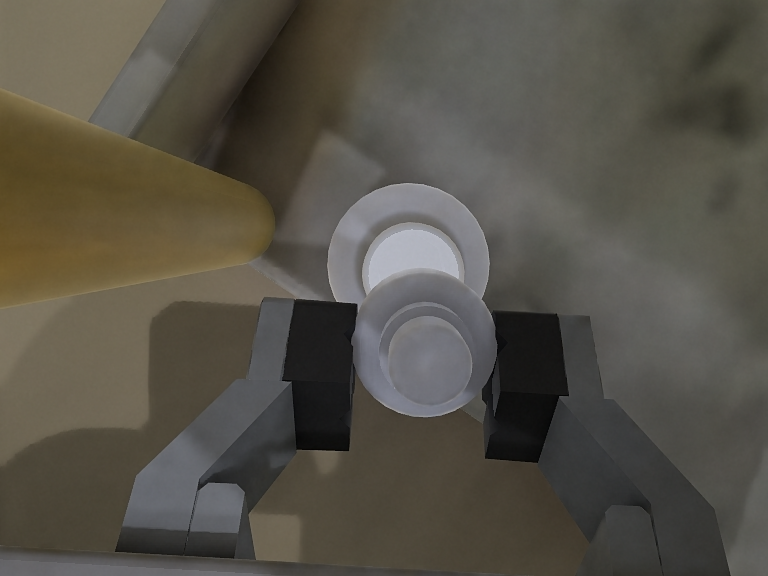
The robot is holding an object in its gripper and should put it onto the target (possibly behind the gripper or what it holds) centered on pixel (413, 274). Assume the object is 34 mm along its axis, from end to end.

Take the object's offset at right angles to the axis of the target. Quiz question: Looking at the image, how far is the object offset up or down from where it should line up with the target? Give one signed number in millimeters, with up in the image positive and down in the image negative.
-9.6 mm

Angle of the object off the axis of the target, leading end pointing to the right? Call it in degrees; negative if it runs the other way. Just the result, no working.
0

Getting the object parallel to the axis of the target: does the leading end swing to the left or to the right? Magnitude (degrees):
0 degrees

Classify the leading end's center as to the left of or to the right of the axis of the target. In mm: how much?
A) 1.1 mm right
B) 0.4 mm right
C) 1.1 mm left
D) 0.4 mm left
A

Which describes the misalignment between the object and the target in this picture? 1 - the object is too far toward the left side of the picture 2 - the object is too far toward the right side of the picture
2

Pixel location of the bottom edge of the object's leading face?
(420,398)

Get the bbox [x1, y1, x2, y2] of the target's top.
[365, 226, 461, 322]

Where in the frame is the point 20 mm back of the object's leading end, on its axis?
(425,350)

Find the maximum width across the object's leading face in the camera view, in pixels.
132

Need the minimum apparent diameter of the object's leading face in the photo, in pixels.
130

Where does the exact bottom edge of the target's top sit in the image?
(413,323)

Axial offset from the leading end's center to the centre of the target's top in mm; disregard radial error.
Unclear when looking along the axis: probably 0 to 13 mm. A side view would settle it.

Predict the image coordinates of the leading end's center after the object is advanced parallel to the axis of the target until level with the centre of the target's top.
(420,331)

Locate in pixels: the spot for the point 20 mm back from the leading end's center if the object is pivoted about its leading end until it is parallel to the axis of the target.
(425,350)

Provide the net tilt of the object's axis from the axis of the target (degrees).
0
